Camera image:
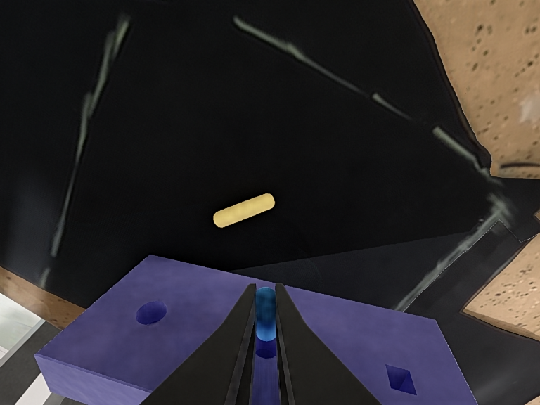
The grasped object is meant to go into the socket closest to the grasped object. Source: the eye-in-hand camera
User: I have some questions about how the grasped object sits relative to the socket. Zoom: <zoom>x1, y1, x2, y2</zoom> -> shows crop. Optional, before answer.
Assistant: <zoom>170, 265, 310, 405</zoom>
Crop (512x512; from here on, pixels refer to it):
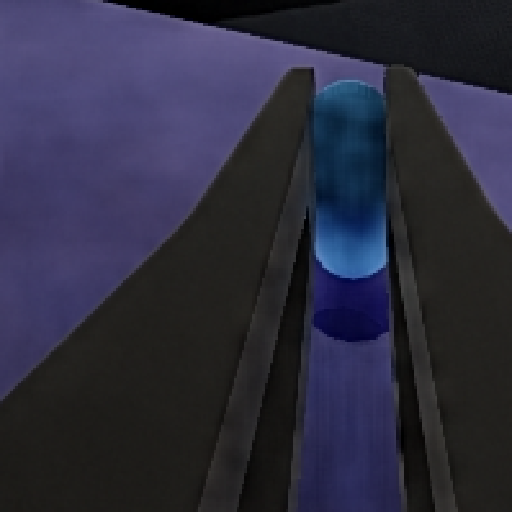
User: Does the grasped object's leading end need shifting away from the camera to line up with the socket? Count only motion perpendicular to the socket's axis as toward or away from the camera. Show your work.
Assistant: Leading end at [354, 251], socket at [351, 285]
Gap along the axis ≈ 10.3 mm
Pushed straight in, it lands at [347, 306]
Its miss has a component of 21.1 px towards the camera
Scale that way ≈ 7.12 px/mm
Offset = 21.1 / 7.12 = 3.0 mm
=> Yes
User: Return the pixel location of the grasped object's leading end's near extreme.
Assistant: [349, 286]
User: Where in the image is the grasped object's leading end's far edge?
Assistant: [359, 217]
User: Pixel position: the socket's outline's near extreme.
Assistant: [344, 341]
